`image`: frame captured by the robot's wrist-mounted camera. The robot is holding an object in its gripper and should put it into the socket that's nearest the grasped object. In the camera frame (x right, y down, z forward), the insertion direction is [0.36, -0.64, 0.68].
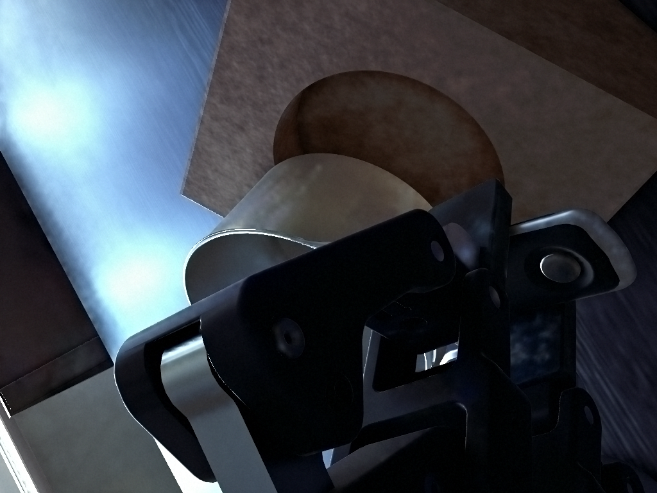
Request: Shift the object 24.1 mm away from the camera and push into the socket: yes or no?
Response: No. That move goes the wrong way. Tilt the object's tail end 4.7 degrees toward the camera, pivoting on its leading end. Shift the object 24.1 mm toward the camera. Then slide it straight in.
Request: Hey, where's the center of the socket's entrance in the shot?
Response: (383, 180)
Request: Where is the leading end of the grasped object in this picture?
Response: (352, 238)
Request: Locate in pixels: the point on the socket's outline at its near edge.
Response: (432, 87)
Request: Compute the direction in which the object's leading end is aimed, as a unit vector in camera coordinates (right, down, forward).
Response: [0.40, -0.67, 0.62]
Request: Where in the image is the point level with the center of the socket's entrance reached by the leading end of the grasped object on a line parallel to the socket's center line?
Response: (359, 225)
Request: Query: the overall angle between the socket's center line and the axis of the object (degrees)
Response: 4.9 degrees
